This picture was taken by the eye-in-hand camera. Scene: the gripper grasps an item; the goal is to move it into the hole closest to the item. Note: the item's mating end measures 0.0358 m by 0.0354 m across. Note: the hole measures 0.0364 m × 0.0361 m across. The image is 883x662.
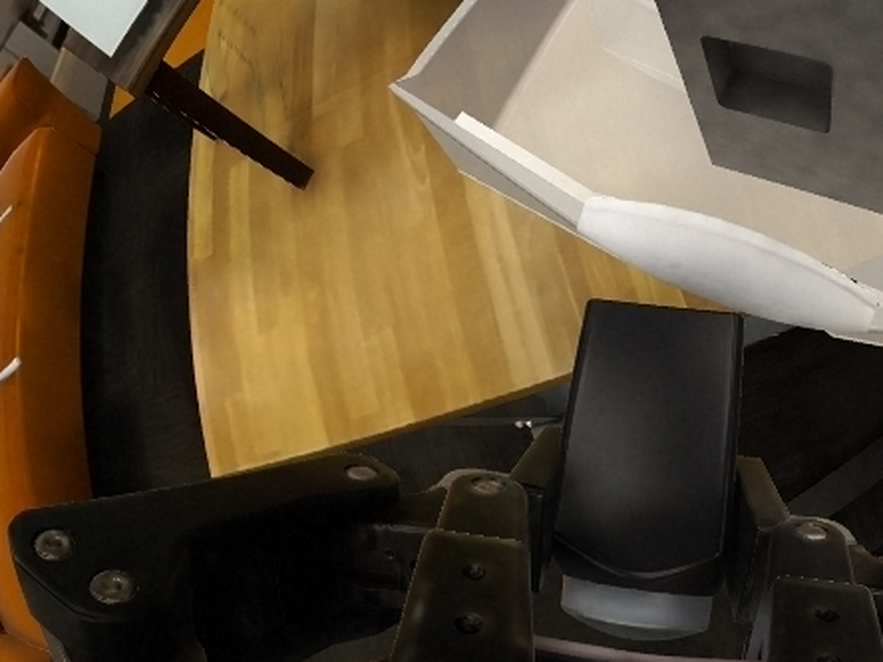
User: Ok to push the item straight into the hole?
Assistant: Not yet. Swing the item's back end 13 degrees left and 20 degrees away from the camera, pivoting on its leading end. Turn it 6 degrees counterclockwise, as seen from its back end. Then guide it straight in.
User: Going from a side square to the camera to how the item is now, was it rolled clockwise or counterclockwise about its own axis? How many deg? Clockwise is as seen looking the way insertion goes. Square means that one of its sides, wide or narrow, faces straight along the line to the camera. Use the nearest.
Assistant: 6 degrees counterclockwise
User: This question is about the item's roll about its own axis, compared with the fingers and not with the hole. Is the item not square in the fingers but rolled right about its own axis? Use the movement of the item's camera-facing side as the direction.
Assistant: no
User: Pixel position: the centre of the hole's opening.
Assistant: (769, 87)
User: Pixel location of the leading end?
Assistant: (668, 337)
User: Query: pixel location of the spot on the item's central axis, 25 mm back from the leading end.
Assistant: (653, 436)
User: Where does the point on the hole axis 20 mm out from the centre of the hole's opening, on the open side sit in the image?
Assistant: (745, 146)
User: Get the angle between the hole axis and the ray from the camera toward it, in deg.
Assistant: 59
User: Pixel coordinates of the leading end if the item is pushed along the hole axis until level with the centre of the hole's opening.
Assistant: (769, 87)
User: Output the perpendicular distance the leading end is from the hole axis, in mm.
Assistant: 0
